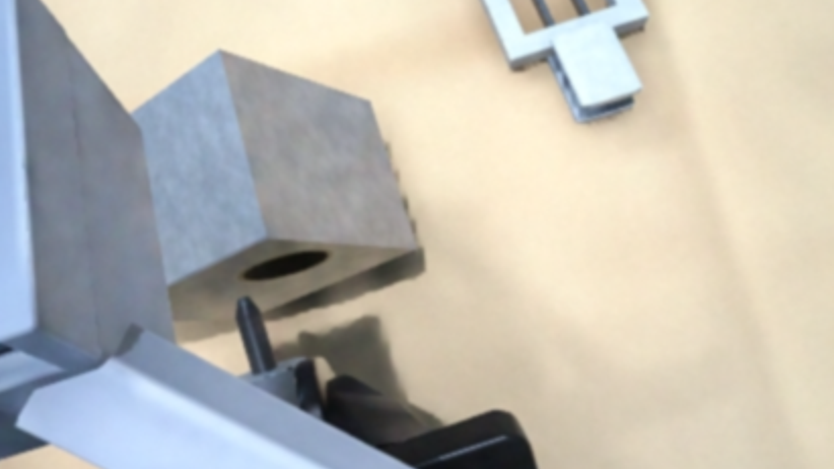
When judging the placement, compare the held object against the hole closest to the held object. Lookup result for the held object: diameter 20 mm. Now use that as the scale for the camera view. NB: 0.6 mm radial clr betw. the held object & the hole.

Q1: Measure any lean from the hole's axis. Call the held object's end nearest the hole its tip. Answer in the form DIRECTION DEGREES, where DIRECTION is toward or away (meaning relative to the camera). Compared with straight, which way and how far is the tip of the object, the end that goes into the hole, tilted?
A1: toward 12.3

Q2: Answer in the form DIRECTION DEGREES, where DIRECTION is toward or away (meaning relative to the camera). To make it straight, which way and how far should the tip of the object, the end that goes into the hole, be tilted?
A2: away 12.3

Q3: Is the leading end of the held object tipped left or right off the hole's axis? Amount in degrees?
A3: Left, 3.1 degrees

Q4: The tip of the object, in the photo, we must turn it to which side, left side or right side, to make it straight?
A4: right

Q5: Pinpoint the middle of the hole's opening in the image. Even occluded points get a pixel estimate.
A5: [285, 266]

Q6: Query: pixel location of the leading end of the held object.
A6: [242, 297]

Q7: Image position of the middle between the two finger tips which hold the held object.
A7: [281, 399]

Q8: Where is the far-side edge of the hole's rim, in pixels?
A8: [286, 275]

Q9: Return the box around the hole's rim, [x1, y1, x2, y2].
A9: [243, 251, 328, 280]

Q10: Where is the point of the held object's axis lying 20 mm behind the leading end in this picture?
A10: [268, 382]

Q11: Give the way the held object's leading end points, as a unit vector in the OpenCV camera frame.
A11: [-0.30, -0.95, 0.10]

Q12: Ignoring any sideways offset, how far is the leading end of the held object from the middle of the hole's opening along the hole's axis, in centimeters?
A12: 0.6 cm

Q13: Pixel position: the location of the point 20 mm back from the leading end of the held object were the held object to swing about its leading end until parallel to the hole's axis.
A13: [263, 383]

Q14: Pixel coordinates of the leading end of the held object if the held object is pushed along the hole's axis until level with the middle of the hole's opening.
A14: [237, 273]
